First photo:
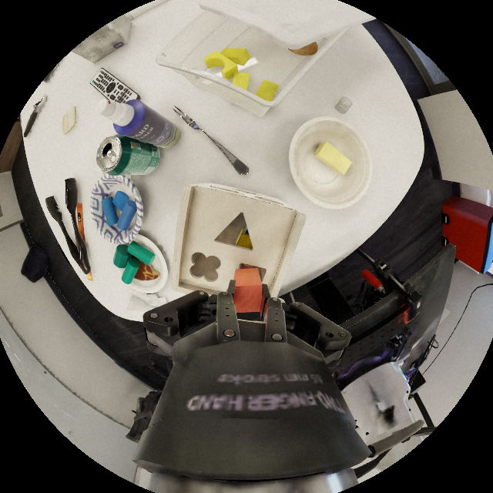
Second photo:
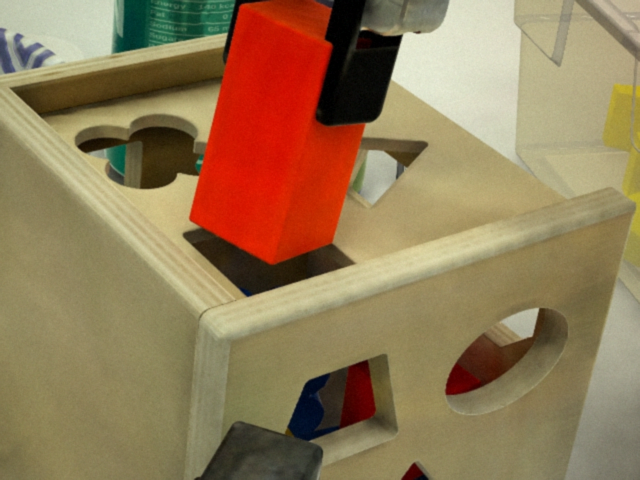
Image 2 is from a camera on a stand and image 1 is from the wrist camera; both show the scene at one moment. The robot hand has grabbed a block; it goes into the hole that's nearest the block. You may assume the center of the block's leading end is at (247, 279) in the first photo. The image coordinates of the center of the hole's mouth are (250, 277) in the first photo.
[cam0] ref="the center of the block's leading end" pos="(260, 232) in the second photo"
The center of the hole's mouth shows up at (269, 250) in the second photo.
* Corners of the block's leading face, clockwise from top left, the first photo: (235, 269), (258, 267), (259, 288), (237, 290)
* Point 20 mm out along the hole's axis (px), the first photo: (250, 285)
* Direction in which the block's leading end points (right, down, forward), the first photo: [-0.01, -0.16, 0.99]
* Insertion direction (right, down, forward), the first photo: [0.01, -0.36, 0.93]
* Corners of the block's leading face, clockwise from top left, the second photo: (186, 220), (251, 201), (333, 244), (271, 267)
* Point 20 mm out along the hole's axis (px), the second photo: (277, 185)
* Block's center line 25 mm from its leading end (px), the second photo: (283, 147)
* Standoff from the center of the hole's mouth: 3.9 mm
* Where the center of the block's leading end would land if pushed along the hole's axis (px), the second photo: (259, 245)
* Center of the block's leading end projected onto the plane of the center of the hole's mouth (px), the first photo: (247, 277)
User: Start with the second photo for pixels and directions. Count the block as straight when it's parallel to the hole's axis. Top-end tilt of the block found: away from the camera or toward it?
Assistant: The top end is tilted 8° away from the camera.
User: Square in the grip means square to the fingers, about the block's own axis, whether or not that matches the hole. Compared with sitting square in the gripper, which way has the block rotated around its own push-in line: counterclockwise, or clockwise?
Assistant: It has rotated counterclockwise, by 11 degrees.
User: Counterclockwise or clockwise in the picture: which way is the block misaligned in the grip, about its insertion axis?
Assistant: counterclockwise
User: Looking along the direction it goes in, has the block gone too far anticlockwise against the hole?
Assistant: Yes
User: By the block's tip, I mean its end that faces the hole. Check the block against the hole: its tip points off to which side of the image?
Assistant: Left
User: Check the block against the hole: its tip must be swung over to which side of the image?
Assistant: Right
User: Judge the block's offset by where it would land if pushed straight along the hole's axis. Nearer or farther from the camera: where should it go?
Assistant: nearer
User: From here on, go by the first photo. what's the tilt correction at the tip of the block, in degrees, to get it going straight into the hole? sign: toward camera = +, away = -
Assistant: +11°
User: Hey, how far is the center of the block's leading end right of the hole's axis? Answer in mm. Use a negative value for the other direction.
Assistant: -3.5
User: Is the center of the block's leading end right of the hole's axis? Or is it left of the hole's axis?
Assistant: Left
